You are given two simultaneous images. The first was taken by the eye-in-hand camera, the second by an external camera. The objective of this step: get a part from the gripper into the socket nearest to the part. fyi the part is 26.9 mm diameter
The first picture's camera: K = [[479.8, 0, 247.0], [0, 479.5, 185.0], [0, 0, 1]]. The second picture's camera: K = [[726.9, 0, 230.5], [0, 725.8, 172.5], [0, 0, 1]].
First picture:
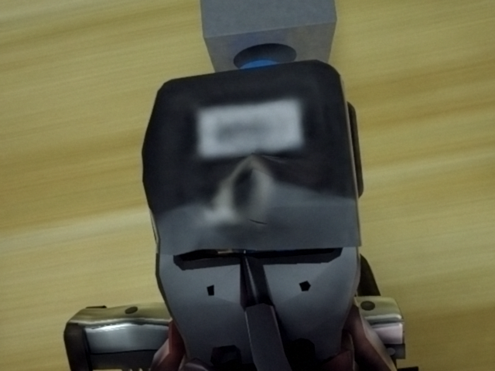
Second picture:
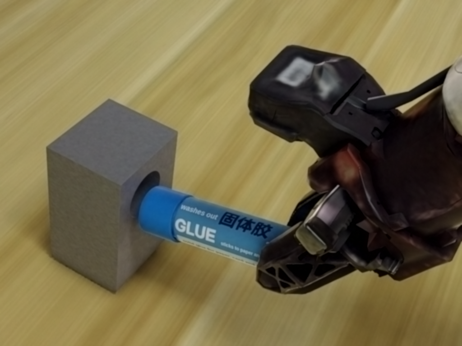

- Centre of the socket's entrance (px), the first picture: (265, 58)
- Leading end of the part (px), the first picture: (261, 78)
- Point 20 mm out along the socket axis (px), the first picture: (269, 100)
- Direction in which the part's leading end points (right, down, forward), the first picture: [-0.05, -0.90, 0.44]
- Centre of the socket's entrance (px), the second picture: (145, 194)
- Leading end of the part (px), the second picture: (153, 208)
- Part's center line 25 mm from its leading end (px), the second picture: (191, 221)
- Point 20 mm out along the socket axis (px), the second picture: (176, 210)
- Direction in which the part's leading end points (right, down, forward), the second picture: [-0.85, -0.24, 0.46]
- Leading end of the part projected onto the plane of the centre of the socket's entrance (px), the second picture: (142, 203)
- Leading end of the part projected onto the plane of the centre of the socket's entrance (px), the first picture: (260, 64)
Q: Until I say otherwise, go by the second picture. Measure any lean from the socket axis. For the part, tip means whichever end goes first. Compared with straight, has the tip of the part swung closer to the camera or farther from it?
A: farther
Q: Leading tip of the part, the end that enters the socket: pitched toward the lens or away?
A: Away
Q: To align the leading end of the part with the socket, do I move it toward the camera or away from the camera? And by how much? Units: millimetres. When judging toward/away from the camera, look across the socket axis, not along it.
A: 2.4 mm toward
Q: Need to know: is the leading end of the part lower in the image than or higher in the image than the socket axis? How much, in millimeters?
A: 5.1 mm lower
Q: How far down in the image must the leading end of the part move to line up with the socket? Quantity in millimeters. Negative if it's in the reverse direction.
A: -5.1
